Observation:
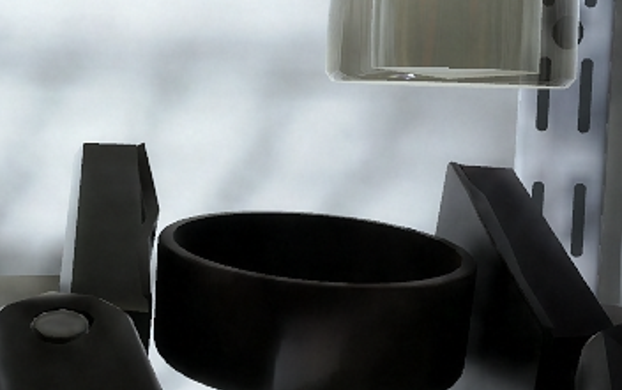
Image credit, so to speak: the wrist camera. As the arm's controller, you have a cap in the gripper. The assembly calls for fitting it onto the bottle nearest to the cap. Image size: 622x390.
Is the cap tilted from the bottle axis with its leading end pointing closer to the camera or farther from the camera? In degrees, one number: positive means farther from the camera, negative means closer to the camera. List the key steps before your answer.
If it were straight, the cap would be seen about 95° from end-on
It's seen about 103° from end-on
Its back end leans 103 - 95 = 8° farther from the camera, so its leading end points closer to the camera
Final answer: -8
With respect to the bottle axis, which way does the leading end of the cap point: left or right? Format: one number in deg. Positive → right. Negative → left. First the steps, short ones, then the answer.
Leading end at (316,245)
10 mm back along its center line: (307,345)
If it were straight, that would be at (311,349)
The difference has a component of 5.0 px left
At about 10.48 px/mm, that's 5.0 / 10.48 = 0.5 mm
Its back end leans asin(0.5 / 10) = 3° that way, so its leading end points right
Final answer: +3
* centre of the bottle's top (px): (447,85)
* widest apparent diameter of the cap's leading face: 320 px
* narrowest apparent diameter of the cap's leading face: 73 px
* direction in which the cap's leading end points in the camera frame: [0.06, -0.98, -0.20]
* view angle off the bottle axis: 89 degrees
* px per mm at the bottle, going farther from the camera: 0.4
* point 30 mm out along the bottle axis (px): (432,383)
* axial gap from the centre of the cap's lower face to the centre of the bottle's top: 15.8 mm
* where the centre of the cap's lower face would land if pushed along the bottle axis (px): (323,79)
